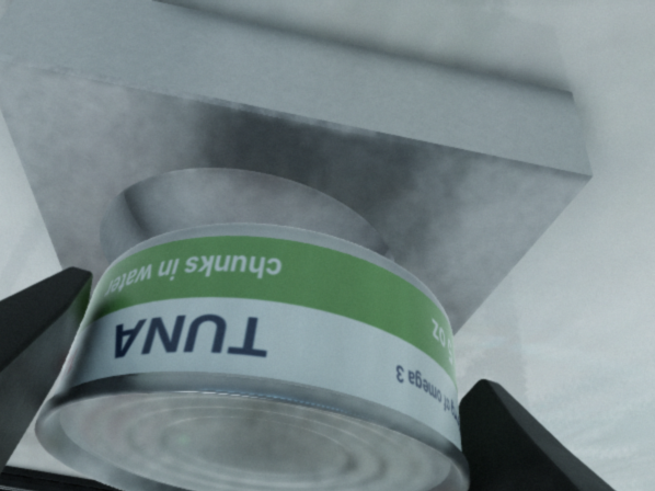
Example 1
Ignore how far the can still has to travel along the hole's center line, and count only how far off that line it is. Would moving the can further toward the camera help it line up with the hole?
No

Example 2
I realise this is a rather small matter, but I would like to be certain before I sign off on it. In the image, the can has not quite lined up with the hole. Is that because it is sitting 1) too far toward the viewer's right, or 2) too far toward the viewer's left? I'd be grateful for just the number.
1
